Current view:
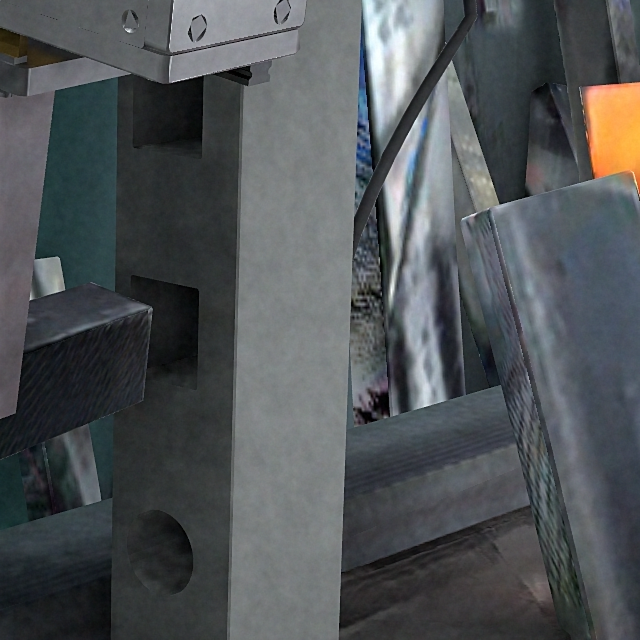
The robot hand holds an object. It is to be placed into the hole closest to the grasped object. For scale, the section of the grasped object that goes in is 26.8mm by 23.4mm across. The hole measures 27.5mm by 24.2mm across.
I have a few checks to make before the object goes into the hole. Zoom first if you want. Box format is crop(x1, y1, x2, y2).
crop(30, 210, 290, 470)
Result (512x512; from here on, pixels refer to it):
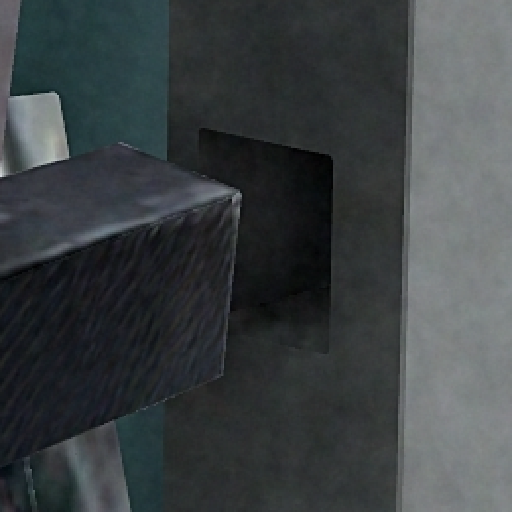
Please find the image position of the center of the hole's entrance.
x=263, y=240
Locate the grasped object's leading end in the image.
x=174, y=258
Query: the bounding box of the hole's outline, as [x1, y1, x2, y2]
[195, 126, 333, 355]
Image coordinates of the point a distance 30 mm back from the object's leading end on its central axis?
x=14, y=314
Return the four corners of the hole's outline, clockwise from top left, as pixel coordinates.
x=198, y=126, x=333, y=155, x=329, y=355, x=195, y=323
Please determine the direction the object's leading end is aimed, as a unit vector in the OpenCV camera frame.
[0.61, -0.23, 0.76]
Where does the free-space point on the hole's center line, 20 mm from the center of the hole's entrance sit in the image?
x=162, y=266
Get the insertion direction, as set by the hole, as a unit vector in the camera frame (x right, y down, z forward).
[0.61, -0.16, 0.77]
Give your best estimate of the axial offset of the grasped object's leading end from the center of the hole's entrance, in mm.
18 mm
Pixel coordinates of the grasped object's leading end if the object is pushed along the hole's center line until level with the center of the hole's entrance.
x=263, y=235
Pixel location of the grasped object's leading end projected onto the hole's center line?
x=173, y=263
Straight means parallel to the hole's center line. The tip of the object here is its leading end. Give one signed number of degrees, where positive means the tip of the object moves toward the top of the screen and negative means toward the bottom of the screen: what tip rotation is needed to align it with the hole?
-4
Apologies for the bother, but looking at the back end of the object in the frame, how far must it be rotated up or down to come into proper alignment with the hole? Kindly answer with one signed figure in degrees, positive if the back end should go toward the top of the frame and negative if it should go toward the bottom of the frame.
+4°
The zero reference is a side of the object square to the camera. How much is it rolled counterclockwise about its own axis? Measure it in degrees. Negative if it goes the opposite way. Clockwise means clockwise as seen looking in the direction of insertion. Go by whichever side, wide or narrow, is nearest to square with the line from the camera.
-34
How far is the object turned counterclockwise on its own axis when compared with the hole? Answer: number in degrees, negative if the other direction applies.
-10
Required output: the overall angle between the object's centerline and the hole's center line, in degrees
4 deg
